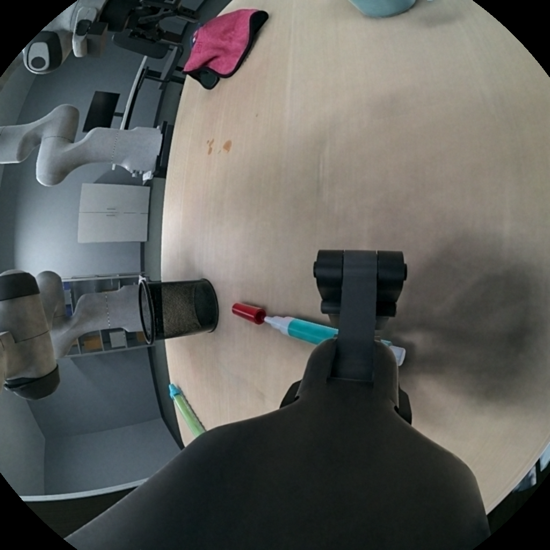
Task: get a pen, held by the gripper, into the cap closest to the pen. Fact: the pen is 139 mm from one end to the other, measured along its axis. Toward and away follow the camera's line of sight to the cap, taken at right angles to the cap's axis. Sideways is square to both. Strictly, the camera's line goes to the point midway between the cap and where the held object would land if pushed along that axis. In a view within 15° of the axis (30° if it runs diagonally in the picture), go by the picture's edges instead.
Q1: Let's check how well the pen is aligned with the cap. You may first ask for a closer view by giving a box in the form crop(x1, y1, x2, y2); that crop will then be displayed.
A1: crop(220, 270, 320, 370)
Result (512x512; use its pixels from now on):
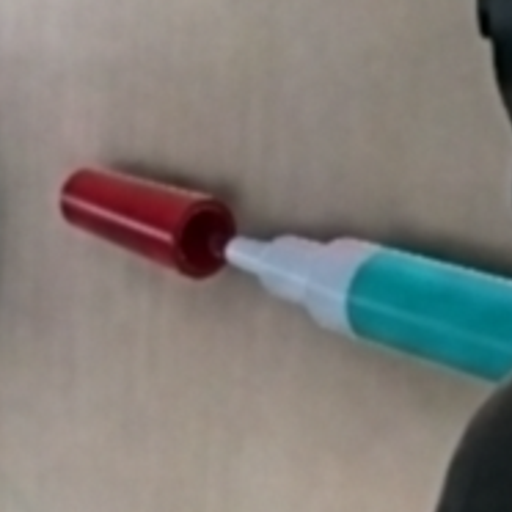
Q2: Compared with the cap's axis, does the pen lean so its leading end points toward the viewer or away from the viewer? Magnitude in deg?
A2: Away, 0.7°
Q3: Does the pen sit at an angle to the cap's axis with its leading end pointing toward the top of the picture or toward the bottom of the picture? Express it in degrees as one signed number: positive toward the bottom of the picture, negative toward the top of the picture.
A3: 0.3
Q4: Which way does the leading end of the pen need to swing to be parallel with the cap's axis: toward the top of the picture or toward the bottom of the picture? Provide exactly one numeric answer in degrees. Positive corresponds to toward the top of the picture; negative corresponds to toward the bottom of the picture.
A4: 0.3
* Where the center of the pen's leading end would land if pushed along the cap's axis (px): x=198, y=237
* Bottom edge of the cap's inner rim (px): x=195, y=269
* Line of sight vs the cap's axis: 41.6°
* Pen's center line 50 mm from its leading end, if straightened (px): x=408, y=306
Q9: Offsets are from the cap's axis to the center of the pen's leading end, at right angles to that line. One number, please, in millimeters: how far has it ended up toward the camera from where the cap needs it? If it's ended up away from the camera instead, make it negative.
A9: +2 mm
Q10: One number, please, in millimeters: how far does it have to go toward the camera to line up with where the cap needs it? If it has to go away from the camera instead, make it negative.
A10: -2 mm
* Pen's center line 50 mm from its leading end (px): x=406, y=303
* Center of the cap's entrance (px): x=205, y=239
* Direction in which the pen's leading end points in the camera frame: [-0.67, -0.07, 0.74]
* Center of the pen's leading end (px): x=212, y=242
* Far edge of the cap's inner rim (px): x=227, y=246
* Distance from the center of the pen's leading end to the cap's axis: 2 mm
